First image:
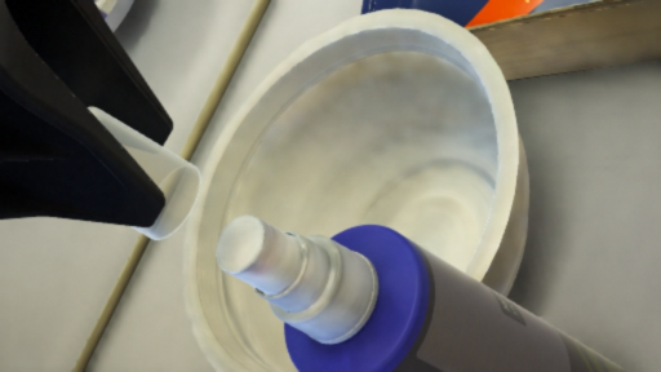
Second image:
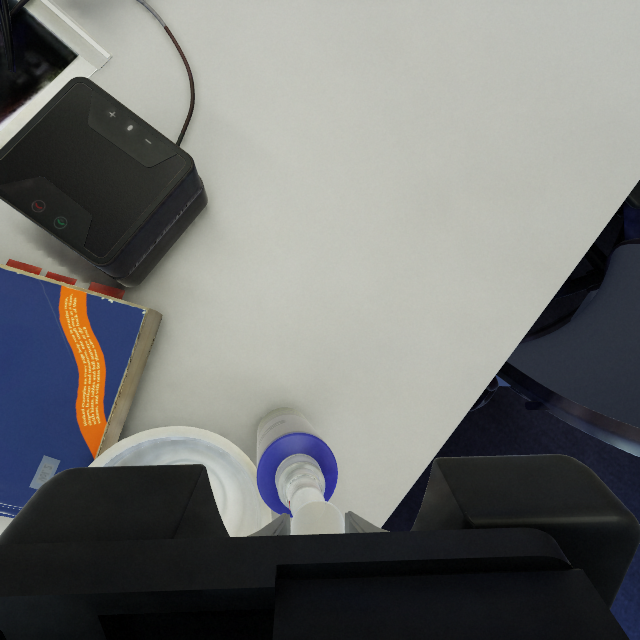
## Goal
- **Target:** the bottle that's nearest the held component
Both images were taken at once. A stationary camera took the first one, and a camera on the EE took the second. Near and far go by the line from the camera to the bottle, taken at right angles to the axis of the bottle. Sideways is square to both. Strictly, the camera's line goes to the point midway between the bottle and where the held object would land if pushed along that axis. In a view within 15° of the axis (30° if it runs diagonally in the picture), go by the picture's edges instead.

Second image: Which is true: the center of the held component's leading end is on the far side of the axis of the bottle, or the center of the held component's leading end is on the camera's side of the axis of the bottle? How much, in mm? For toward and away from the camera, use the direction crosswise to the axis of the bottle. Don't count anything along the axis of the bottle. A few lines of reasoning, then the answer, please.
The second image: leading end at (317, 526), bottle at (308, 505)
The first image: leading end at (173, 202), bottle at (238, 242)
Let g be the gap along the axis, d the offset away from the second image's camera, and s the offset to the right in the second image
s ≈ 0.9 mm
In the second image it looks 8.7 mm out along the axis: 0.36 g + 0.93 d - 0.01 s = 8.7
In the first image it looks 20.1 mm out along the axis: 0.74 g + 0.33 d - 0.59 s = 20.1
Solving: g = 28.6 mm, d = -1.7 mm
Final answer: camera's side, 1.7 mm
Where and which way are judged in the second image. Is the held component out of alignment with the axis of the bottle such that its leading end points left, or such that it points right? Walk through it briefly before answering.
Leading end at (317, 526)
10 mm back along its center line: (318, 540)
If it were straight, that would be at (321, 537)
The difference has a component of 4.7 px left
At about 2.64 px/mm, that's 4.7 / 2.64 = 1.8 mm
Its back end leans asin(1.8 / 10) = 10° that way, so its leading end points right
Final answer: right
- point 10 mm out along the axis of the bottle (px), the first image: (214, 229)
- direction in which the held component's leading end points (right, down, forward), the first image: [0.71, 0.45, 0.55]
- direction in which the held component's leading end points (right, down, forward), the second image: [-0.02, -0.02, 1.00]
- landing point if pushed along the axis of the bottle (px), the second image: (308, 501)
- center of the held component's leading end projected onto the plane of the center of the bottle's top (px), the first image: (244, 241)
